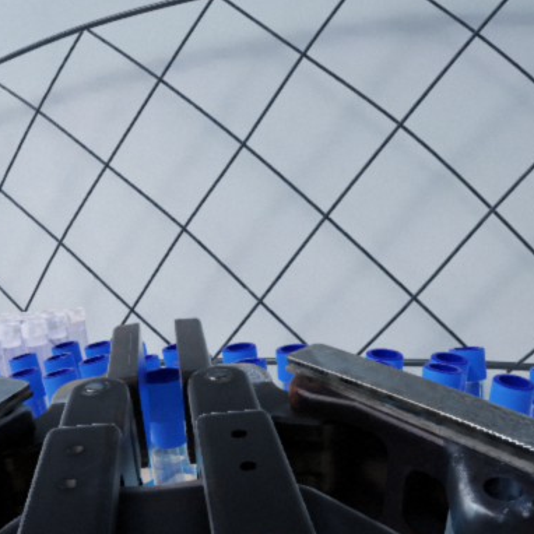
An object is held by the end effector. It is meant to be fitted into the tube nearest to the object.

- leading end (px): (170, 441)
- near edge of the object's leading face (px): (171, 449)
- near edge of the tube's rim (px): (172, 457)
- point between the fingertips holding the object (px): (160, 356)
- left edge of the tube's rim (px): (153, 453)
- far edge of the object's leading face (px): (169, 434)
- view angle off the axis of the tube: 69 degrees
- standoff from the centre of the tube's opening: 2.7 mm
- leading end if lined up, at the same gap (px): (170, 441)
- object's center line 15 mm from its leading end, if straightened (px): (163, 388)
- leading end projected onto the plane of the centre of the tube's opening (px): (171, 451)
